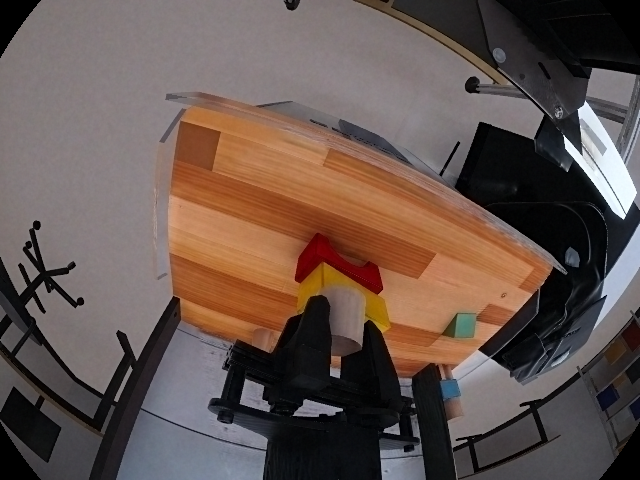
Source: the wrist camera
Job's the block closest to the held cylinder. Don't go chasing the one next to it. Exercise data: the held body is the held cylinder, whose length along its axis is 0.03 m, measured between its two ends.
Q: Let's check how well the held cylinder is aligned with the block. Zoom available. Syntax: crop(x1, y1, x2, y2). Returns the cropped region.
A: crop(190, 140, 410, 360)
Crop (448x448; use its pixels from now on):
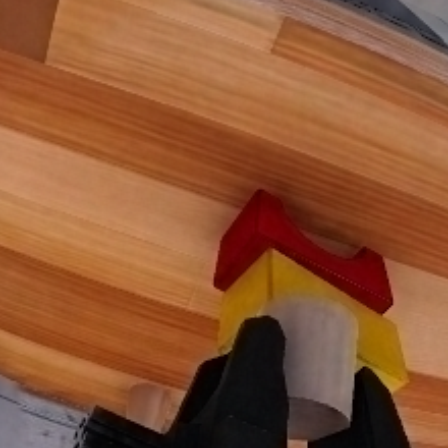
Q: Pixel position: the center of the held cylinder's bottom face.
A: (307, 323)
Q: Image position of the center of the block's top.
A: (317, 371)
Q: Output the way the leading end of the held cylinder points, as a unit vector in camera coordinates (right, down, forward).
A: [0.17, -0.68, 0.72]
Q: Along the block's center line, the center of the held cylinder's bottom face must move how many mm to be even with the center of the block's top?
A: 4.3 mm
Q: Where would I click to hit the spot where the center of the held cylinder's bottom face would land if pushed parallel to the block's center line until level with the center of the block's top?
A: (306, 313)
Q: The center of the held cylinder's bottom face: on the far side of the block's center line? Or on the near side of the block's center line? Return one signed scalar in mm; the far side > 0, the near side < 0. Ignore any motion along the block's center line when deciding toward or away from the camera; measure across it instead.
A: -27.2
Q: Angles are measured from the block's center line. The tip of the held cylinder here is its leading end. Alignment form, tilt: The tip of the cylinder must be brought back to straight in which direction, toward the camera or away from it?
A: The tip must be brought back 10° away from the camera.
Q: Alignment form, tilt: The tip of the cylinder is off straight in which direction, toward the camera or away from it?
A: The tip is off straight by 10° toward the camera.
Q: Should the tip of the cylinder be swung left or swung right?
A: It should be swung left.
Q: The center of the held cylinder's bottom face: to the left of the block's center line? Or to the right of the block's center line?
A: left
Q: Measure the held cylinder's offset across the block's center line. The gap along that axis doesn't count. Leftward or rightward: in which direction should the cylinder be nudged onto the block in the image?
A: Rightward
